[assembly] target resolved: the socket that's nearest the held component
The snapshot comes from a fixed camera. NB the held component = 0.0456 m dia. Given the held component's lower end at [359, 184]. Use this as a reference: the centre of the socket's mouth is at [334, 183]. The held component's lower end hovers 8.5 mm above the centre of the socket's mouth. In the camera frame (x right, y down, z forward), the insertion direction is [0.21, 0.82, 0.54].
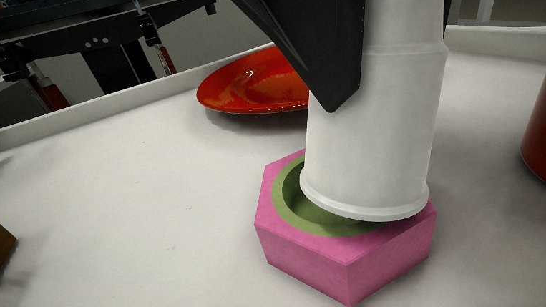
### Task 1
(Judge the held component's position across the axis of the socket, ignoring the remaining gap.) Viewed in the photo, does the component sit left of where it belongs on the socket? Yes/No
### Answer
No
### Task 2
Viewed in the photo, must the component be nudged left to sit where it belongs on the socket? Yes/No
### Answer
Yes
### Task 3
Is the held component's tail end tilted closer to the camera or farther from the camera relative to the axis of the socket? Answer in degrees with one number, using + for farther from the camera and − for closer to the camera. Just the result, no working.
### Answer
11.5
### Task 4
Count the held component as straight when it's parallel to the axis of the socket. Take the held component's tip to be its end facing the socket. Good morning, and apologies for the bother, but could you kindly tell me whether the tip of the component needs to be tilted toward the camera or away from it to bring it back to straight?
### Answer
Away
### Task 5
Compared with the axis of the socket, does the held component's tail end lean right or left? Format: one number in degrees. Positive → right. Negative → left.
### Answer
7.7
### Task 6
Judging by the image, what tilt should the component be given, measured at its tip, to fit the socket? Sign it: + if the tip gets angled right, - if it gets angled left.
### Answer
7.7°
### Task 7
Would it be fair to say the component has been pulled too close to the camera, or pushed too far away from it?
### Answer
pulled
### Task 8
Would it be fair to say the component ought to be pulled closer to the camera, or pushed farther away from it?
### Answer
pushed
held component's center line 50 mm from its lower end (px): [375, 42]
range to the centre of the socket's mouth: 12.0 cm
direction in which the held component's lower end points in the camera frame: [0.04, 0.91, 0.40]
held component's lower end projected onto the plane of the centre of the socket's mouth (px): [360, 200]
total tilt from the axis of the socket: 13.8°
